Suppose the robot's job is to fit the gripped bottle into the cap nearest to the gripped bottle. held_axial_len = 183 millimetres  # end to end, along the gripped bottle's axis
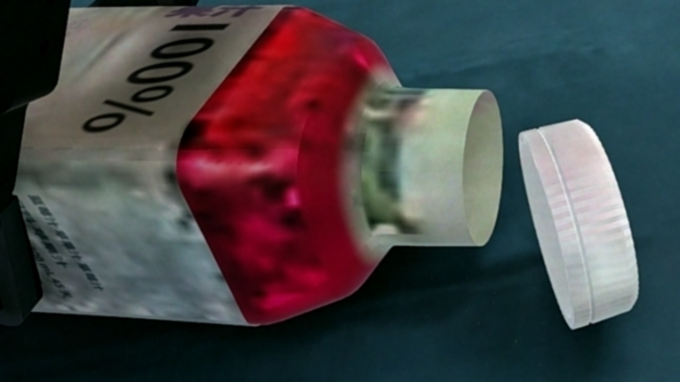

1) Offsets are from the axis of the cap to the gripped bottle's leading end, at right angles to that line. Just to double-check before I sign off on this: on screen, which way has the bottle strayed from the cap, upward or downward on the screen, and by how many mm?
Upward, 15 mm
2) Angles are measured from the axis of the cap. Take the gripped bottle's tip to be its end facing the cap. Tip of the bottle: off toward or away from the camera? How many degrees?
Toward, 18°
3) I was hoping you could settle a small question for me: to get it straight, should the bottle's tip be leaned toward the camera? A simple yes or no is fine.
No
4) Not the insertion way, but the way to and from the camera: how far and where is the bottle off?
15 mm too far from the camera
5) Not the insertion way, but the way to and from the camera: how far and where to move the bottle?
15 mm closer to the camera
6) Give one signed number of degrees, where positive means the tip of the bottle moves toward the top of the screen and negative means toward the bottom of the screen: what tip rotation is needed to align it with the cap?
16
